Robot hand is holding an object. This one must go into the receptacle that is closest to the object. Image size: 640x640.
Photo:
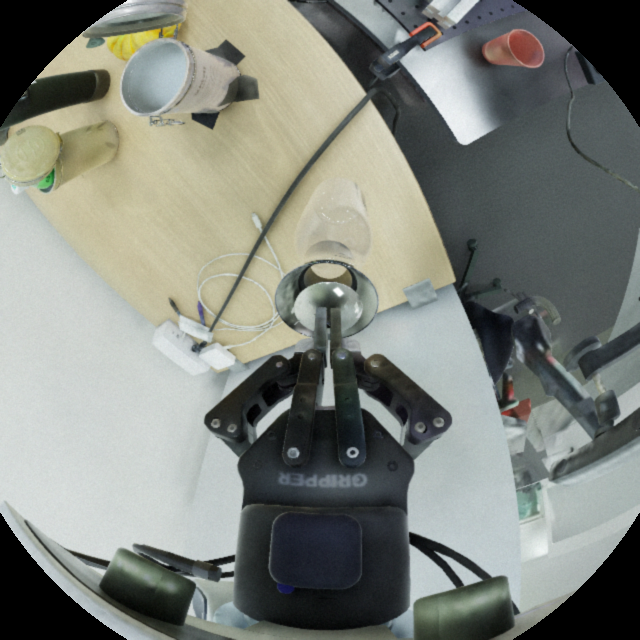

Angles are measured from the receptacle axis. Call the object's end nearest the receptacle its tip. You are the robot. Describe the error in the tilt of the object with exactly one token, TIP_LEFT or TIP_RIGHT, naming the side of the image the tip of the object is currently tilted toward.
TIP_LEFT

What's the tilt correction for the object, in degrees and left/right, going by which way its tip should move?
4° right

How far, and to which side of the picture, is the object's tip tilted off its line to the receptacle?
4° to the left

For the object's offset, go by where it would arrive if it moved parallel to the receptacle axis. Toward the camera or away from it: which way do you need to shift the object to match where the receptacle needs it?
Away
